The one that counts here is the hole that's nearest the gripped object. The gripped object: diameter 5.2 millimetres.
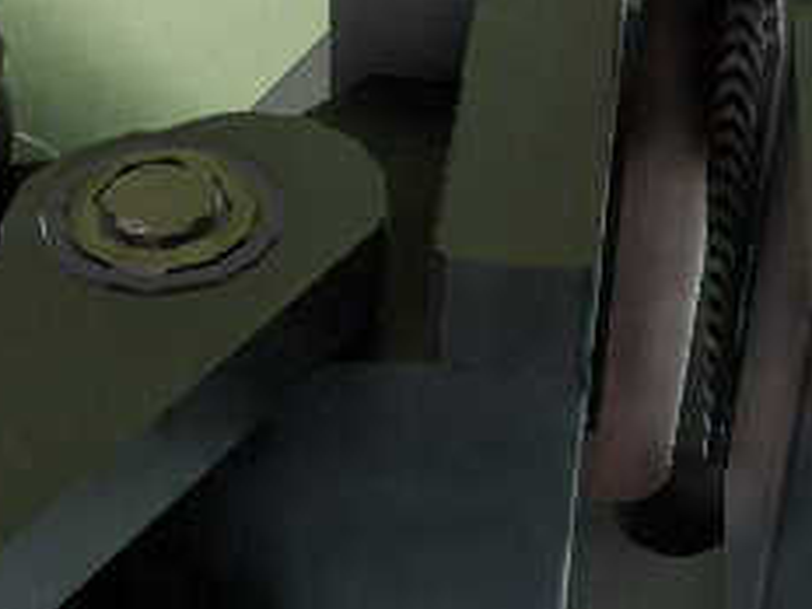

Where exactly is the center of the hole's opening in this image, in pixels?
(677, 501)

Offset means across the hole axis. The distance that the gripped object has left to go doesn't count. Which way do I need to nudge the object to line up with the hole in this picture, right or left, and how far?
Right, 3.0 mm

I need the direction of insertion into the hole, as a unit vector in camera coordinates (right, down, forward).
[0.00, 0.74, 0.67]

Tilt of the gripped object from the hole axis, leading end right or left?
left

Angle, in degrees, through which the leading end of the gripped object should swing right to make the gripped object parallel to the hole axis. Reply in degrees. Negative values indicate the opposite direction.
6

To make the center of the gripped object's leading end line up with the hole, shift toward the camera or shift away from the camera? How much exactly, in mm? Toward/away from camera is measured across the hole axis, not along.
0.9 mm toward

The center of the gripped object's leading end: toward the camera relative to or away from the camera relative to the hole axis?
away

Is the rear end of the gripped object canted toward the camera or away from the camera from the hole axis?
away

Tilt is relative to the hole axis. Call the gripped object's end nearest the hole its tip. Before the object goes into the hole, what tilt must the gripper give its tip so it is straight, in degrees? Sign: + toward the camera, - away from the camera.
-8°

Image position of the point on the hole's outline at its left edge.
(611, 500)

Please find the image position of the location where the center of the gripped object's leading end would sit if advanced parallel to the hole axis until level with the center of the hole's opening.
(613, 483)

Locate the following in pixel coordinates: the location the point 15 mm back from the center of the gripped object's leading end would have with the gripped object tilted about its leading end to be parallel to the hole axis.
(611, 233)

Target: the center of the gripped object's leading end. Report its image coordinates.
(613, 460)
